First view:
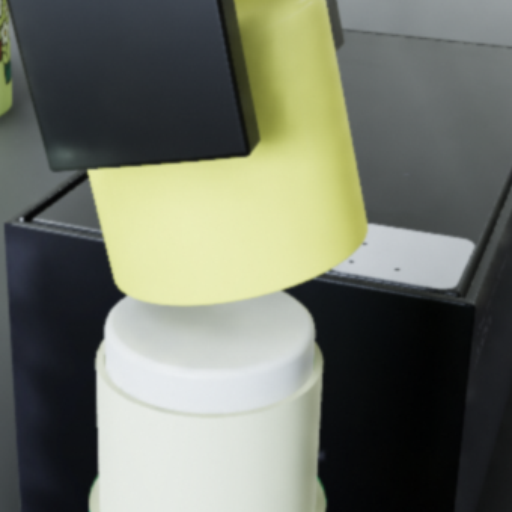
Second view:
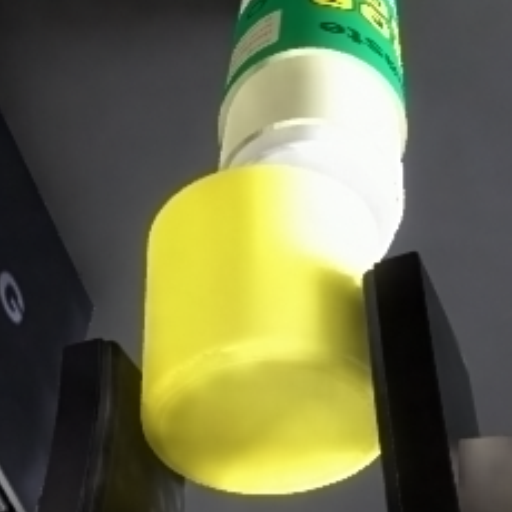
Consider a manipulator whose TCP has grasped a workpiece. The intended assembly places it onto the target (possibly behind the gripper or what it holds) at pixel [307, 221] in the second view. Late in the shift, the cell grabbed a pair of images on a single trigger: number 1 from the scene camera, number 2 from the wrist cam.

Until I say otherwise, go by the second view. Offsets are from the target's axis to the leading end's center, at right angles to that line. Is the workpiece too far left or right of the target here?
left
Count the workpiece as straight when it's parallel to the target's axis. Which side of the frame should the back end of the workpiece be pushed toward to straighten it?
Left
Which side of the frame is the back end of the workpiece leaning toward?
Right
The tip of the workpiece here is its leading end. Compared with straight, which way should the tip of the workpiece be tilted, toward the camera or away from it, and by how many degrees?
Away from the camera, 12°
